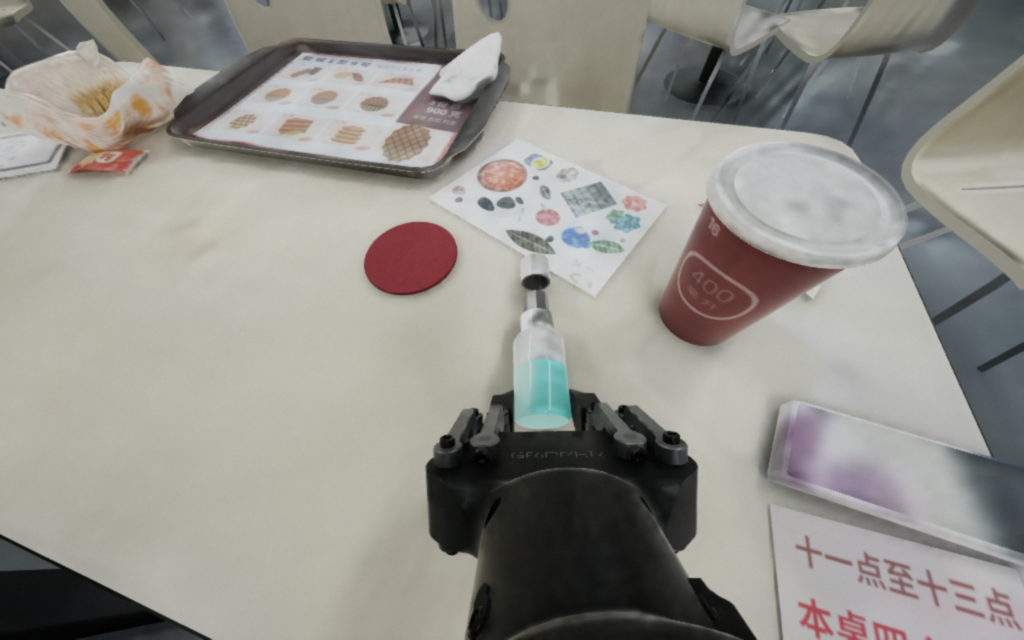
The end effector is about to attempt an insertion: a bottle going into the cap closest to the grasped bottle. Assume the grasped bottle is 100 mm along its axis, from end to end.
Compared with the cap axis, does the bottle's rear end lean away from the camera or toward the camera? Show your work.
If it were straight, the bottle would be seen about 57° from end-on
It's seen about 52° from end-on
Its rear end leans 57 - 52 = 5° toward the camera, so its leading end points away from the camera
=> Toward

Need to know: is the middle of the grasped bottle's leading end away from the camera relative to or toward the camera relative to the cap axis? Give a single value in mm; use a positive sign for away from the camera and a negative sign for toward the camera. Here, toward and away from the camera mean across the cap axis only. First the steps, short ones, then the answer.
Leading end at [535, 297], cap at [535, 282]
Gap along the axis ≈ 19.4 mm
Pushed straight in, it lands at [534, 278]
Its miss has a component of 4.7 px toward the camera
Scale that way ≈ 0.71 px/mm
Offset = 4.7 / 0.71 = 6.6 mm
=> -6.6
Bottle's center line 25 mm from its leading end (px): [537, 323]
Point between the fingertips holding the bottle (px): [540, 391]
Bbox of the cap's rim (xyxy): [523, 275, 548, 289]
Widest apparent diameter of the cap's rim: 25 px
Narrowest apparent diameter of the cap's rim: 15 px
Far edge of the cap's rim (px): [536, 289]
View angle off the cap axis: 54 degrees
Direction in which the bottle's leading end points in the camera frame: [-0.01, -0.83, 0.56]
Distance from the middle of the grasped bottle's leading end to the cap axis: 6.7 mm
